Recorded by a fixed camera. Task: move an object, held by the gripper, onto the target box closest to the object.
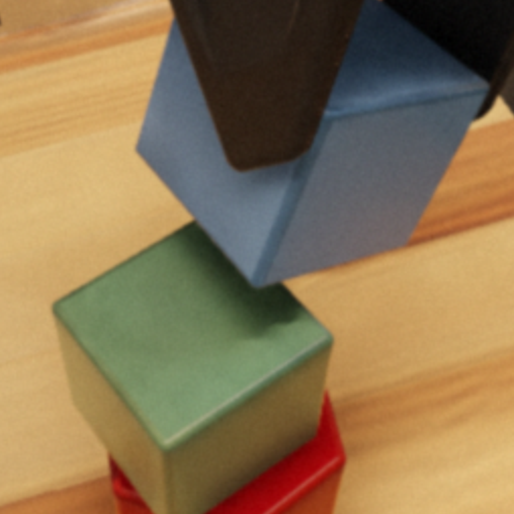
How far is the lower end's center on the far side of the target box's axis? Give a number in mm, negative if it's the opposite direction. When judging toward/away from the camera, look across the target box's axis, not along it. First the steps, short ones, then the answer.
Lower end at (268, 199), target box at (189, 318)
Gap along the axis ≈ 6.7 mm
Pushed straight on, it lands at (266, 228)
Its miss has a component of 92.4 px away from the camera
Scale that way ≈ 5.68 px/mm
Offset = 92.4 / 5.68 = 16.3 mm
Final answer: 16.3
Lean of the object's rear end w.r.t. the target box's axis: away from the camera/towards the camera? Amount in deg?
away, 14°
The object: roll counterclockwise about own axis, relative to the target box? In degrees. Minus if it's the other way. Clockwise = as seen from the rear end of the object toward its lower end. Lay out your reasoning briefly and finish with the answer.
Across its lower end, its midline runs from (209, 137) to (335, 269)
Matched to the target box, that would run from (203, 138) to (340, 268)
So it's rolled about 4° clockwise
Final answer: -4
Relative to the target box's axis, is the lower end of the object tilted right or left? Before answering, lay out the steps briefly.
Lower end at (268, 199)
10 mm back along its center line: (290, 143)
If it were straight, that would be at (271, 152)
The difference has a component of 19.7 px right
At about 7.45 px/mm, that's 19.7 / 7.45 = 2.6 mm
Its rear end leans asin(2.6 / 10) = 15° that way, so its lower end points left
Final answer: left
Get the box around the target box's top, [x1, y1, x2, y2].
[46, 205, 339, 453]
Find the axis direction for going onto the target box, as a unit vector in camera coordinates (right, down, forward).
[0.07, 0.61, 0.79]
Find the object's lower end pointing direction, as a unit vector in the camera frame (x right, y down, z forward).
[-0.22, 0.74, 0.63]
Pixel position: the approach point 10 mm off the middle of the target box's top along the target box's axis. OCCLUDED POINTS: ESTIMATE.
(188, 277)
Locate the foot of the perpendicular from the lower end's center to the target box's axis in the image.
(188, 291)
